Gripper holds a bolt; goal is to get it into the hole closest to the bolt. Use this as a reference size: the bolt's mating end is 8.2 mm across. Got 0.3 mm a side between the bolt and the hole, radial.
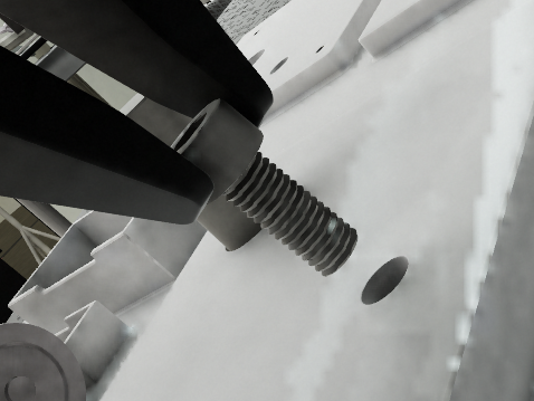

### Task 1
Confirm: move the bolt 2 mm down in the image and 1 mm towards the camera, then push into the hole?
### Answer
No. That move goes the wrong way. Tilt the bolt's rear end 5° up in the image, pivoting on its leading end. Shift the bolt 2 mm up in the image and 1 mm towards the camera. Then slide it straight in.
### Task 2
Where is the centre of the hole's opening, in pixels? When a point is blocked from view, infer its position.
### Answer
(384, 279)
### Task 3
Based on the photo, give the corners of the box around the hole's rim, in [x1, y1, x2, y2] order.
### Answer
[361, 256, 407, 303]
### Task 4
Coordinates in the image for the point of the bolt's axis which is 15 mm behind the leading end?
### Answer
(263, 191)
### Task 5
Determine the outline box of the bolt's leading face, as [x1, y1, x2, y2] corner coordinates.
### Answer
[322, 231, 360, 277]
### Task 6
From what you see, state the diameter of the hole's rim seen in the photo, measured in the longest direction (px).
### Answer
61 px
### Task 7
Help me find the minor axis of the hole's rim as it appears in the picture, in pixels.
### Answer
24 px
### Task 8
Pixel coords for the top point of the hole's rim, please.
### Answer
(405, 257)
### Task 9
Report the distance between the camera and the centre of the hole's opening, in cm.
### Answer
14.4 cm
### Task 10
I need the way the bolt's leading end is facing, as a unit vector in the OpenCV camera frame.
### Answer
[0.71, 0.63, 0.33]
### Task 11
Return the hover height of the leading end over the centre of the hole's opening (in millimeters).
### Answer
7 mm
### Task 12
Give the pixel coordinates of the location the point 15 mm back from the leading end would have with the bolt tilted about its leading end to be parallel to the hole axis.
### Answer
(269, 184)
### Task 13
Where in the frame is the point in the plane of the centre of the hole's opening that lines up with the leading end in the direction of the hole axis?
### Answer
(373, 285)
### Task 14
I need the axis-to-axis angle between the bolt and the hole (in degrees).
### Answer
5°
